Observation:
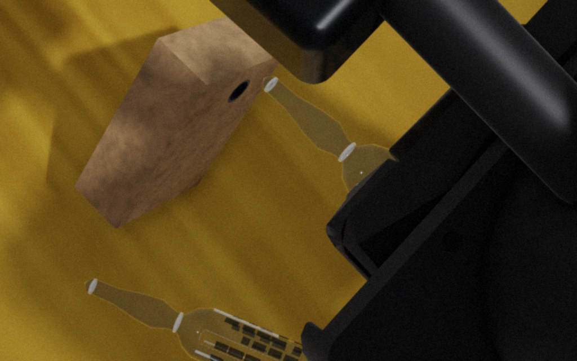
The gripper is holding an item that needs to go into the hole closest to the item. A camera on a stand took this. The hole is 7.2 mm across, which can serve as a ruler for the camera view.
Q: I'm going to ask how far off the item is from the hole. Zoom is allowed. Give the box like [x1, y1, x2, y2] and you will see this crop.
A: [180, 10, 350, 180]
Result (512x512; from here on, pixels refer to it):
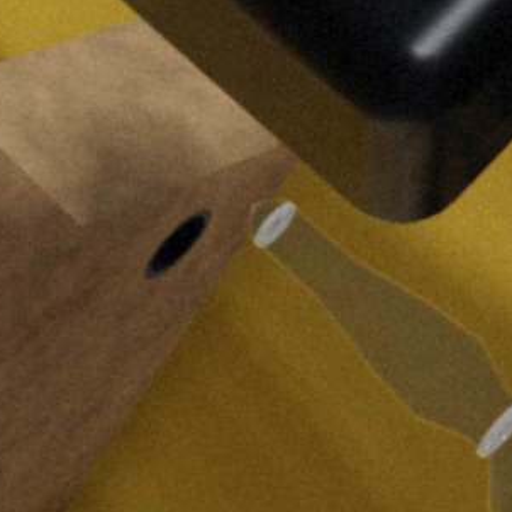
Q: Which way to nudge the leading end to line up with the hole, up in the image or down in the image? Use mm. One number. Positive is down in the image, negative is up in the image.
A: +7.6
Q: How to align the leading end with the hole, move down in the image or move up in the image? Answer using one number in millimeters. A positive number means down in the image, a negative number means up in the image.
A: +7.6
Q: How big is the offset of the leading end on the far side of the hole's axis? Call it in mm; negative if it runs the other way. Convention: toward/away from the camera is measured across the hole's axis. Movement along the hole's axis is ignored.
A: -5.6
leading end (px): [252, 204]
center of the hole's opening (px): [178, 244]
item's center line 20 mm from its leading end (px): [407, 343]
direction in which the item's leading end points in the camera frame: [-0.73, -0.66, 0.19]
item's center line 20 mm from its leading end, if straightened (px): [403, 348]
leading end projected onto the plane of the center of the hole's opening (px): [220, 174]
